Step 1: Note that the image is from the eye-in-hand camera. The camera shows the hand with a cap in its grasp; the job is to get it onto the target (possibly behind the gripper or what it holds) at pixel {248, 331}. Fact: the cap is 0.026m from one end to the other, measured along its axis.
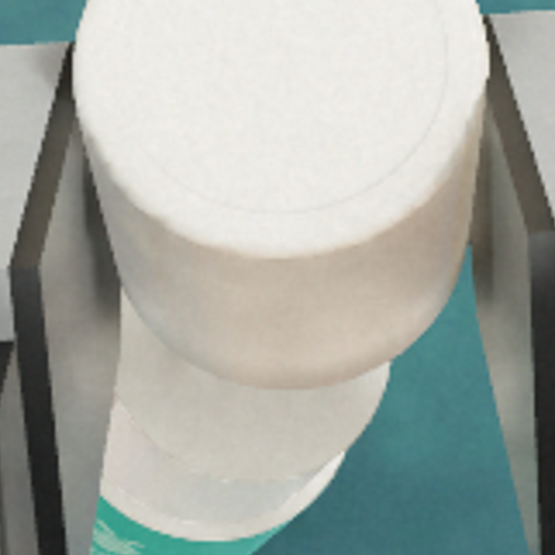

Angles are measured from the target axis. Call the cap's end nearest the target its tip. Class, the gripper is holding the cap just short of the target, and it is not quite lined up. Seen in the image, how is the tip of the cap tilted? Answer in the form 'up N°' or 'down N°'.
down 2°
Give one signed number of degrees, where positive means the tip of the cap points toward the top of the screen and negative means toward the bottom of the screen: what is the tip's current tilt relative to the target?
-2
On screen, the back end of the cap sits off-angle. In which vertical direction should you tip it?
Down
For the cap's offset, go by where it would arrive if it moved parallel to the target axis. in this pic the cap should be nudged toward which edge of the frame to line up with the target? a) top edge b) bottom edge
b
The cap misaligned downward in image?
No
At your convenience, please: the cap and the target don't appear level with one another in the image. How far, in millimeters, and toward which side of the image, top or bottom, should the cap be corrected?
Toward the bottom, 4.8 mm
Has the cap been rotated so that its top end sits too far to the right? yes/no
no
